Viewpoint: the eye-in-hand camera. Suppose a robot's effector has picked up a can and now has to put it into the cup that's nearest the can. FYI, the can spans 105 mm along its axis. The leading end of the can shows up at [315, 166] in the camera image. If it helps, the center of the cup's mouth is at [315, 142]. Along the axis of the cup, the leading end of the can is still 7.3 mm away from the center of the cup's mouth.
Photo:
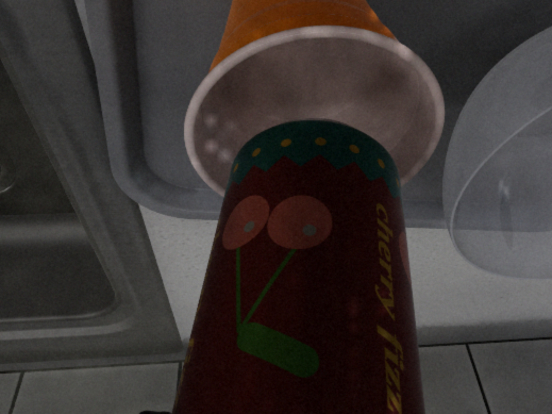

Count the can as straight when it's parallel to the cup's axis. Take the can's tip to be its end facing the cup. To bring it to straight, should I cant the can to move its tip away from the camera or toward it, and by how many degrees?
Tip toward the camera, 3°

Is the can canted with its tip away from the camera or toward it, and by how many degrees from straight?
Tip away from the camera, 3°

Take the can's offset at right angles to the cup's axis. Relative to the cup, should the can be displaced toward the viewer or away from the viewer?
Toward the viewer
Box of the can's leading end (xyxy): [249, 115, 383, 208]
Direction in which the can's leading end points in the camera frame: [0.08, -0.71, 0.70]
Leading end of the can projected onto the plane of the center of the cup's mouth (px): [313, 151]
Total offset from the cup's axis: 4.5 mm
